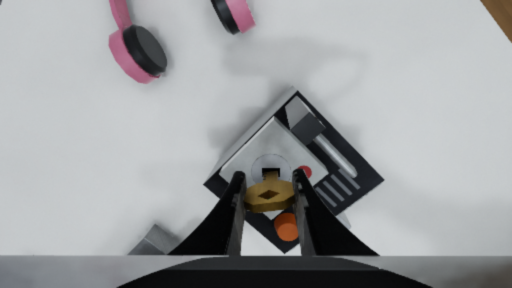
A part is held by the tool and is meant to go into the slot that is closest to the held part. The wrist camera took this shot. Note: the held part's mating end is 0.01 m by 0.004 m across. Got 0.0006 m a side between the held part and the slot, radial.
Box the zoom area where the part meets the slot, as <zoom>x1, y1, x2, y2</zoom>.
<zoom>220, 130, 320, 230</zoom>
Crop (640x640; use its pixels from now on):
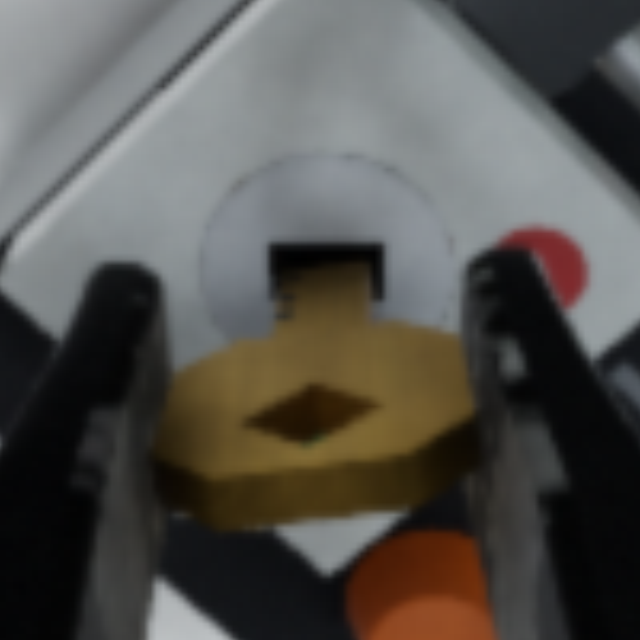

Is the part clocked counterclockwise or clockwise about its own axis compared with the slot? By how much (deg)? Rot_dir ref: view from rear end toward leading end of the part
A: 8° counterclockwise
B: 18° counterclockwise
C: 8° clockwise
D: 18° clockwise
A

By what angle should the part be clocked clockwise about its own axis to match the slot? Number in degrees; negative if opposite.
8

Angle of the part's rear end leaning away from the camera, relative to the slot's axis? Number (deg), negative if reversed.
-6

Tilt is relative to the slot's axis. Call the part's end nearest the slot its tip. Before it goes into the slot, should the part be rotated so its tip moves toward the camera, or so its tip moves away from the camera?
It should be rotated so its tip moves toward the camera.
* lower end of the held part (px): (327, 274)
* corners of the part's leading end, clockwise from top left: (287, 267), (363, 256), (367, 281), (291, 291)
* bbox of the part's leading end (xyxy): [287, 256, 367, 291]
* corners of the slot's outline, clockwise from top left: (274, 249), (378, 248), (378, 296), (276, 296)
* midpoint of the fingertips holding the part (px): (314, 338)
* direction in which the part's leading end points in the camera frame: [0.09, -0.21, 0.97]
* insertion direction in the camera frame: [0.08, -0.31, 0.95]
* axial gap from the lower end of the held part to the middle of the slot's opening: 0.4 mm
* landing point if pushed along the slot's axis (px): (327, 272)
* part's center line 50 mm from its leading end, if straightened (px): (316, 531)
